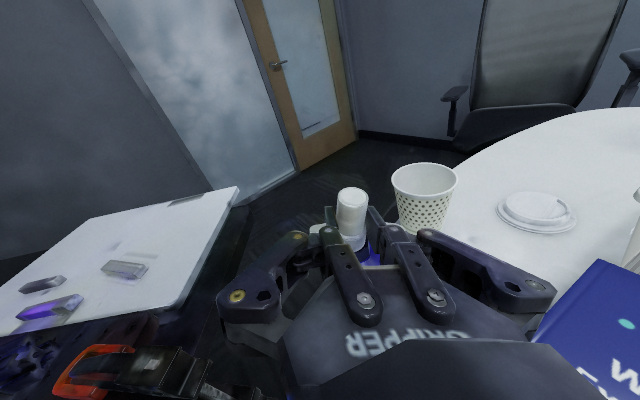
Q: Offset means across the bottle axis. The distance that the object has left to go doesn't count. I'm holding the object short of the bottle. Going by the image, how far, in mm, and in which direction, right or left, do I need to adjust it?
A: 5 mm, right
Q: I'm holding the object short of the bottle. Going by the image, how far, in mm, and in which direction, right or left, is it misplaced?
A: 5 mm, left
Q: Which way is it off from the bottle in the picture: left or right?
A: Left
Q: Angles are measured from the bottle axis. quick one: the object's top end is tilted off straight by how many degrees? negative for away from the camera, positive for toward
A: +8°
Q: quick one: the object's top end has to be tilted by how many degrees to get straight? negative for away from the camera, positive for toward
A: -8°
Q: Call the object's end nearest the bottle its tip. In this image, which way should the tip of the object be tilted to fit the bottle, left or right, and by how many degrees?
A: Right, 13 degrees
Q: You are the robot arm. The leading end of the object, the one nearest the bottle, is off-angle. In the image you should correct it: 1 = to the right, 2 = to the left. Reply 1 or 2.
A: 1
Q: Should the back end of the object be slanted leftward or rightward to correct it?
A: It should be slanted leftward.
